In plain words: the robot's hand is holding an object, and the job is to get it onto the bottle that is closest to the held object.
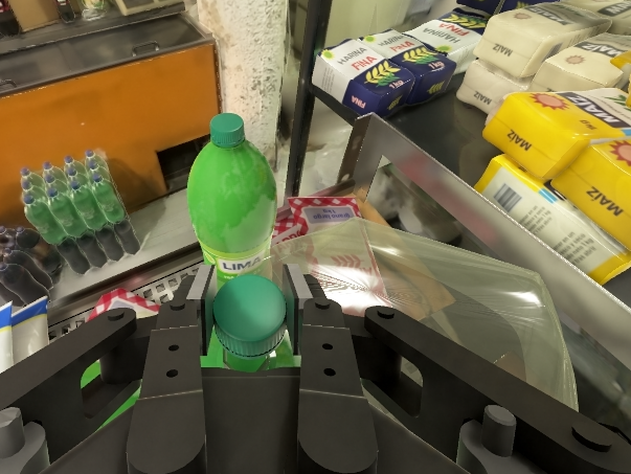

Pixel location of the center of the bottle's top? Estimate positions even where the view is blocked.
(245, 349)

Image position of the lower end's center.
(250, 323)

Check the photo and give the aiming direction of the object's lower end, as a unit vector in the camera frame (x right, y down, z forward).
[0.02, 0.71, 0.71]

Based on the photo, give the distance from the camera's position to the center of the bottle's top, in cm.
19.0 cm

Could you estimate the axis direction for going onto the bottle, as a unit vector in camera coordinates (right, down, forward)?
[0.02, 0.65, 0.76]

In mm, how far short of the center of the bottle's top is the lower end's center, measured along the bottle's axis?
35.9 mm

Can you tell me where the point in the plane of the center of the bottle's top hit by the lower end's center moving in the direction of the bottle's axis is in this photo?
(250, 349)

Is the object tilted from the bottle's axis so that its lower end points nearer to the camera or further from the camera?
Nearer

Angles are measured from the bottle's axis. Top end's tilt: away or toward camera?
away
